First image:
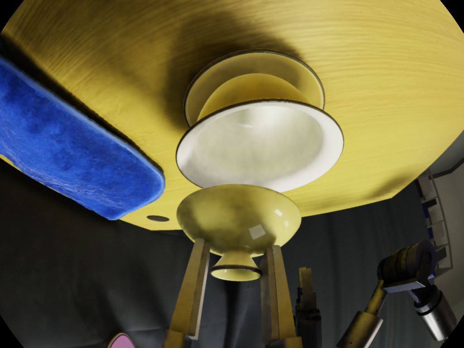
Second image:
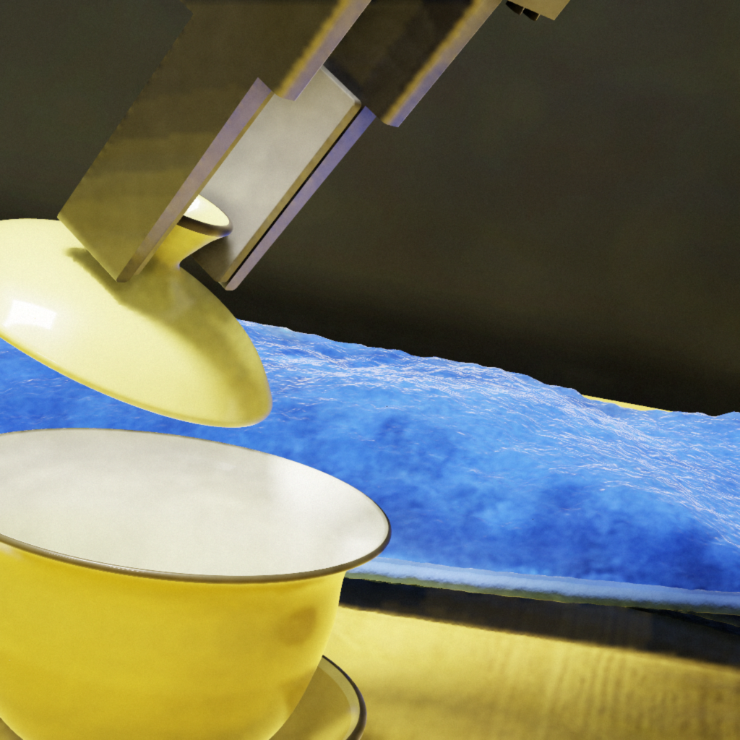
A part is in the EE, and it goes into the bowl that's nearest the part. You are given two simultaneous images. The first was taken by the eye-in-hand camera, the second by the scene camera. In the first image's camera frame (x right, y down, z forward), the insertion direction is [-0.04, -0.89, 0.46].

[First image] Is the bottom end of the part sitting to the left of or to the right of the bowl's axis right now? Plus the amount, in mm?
Left, 16.0 mm

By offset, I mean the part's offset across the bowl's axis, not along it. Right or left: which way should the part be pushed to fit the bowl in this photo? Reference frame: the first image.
It should be pushed to the right.

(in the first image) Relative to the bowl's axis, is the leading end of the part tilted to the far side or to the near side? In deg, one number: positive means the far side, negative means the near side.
+18

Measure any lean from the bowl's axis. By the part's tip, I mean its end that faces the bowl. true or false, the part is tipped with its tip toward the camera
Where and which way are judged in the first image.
false

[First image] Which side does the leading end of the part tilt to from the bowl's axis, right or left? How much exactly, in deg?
Right, 4 degrees

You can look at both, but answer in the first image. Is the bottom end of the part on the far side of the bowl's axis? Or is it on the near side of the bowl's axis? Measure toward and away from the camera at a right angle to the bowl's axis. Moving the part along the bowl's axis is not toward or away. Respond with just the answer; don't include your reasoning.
Far side
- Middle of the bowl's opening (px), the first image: (261,165)
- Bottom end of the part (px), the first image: (238,224)
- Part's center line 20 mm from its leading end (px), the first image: (236,255)
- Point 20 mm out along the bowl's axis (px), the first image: (266,201)
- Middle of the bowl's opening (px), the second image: (163,496)
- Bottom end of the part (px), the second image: (103,331)
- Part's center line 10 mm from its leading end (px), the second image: (124,289)
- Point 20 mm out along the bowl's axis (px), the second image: (176,398)
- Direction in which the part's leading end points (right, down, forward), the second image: [-0.46, 0.86, 0.24]
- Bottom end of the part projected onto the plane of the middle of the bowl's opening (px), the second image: (89,451)
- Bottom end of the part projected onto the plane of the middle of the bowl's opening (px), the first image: (236,186)

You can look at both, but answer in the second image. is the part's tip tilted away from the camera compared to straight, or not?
yes

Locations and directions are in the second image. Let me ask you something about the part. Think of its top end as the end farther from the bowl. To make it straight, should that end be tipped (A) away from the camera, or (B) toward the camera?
A
